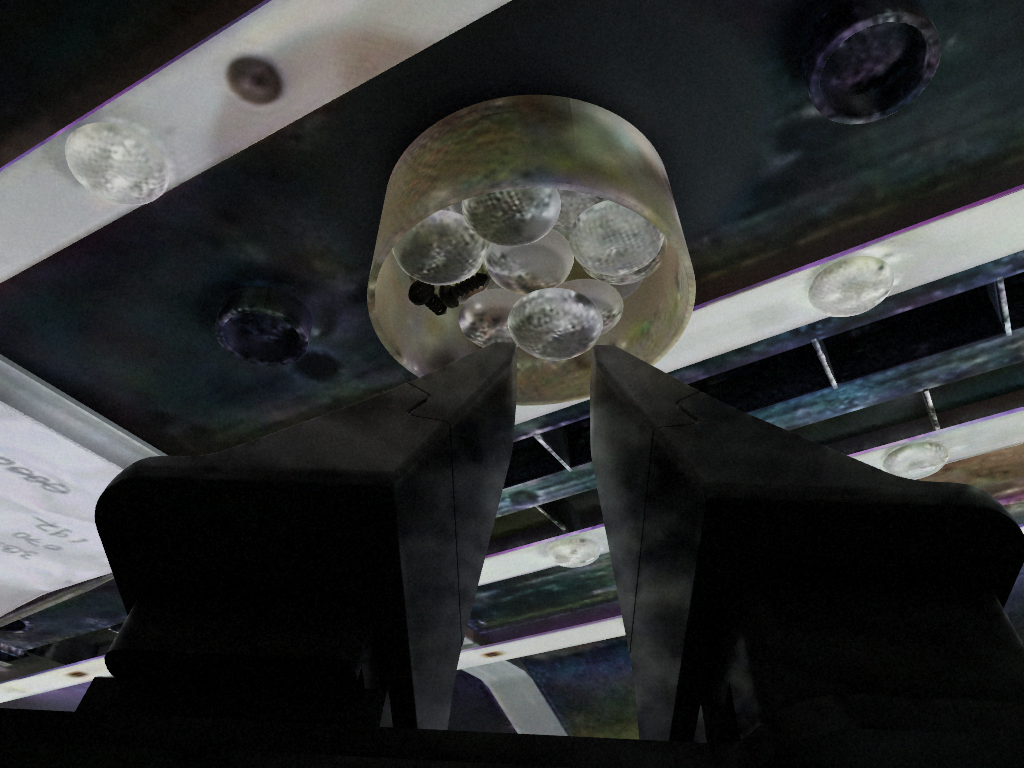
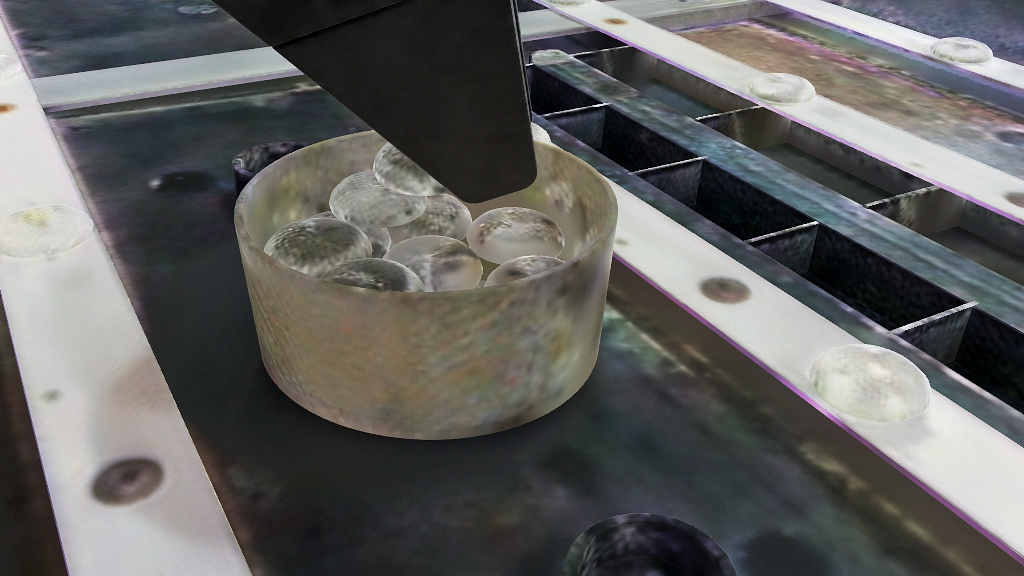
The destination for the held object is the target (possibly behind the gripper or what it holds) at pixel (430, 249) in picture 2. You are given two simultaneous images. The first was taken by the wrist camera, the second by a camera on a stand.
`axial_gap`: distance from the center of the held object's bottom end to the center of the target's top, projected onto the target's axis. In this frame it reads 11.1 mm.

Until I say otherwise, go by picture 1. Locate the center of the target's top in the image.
(530, 274)

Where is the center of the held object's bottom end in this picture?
(555, 320)

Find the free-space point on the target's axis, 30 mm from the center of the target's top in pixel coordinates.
(535, 415)

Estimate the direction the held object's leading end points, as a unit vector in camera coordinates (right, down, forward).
[0.06, -0.78, 0.63]

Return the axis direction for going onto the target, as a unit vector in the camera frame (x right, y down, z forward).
[-0.01, -0.80, 0.60]

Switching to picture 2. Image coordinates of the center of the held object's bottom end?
(427, 170)

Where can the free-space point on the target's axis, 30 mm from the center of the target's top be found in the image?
(425, 52)

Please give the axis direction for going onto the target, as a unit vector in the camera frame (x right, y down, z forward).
[-0.02, 0.85, 0.52]

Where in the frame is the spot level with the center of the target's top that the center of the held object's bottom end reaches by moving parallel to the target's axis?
(429, 237)

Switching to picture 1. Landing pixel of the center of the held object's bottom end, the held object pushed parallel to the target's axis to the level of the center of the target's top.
(552, 272)

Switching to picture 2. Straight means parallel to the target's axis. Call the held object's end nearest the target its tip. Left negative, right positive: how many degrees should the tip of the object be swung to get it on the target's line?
-2.0°

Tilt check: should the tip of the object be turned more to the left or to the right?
left

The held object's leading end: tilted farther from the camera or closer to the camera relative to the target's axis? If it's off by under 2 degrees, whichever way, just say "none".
farther

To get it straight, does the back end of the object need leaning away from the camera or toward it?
Away from the camera

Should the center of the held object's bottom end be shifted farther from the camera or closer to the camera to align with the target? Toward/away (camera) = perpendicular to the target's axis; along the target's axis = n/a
closer

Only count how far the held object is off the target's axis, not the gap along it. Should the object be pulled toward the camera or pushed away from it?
pulled
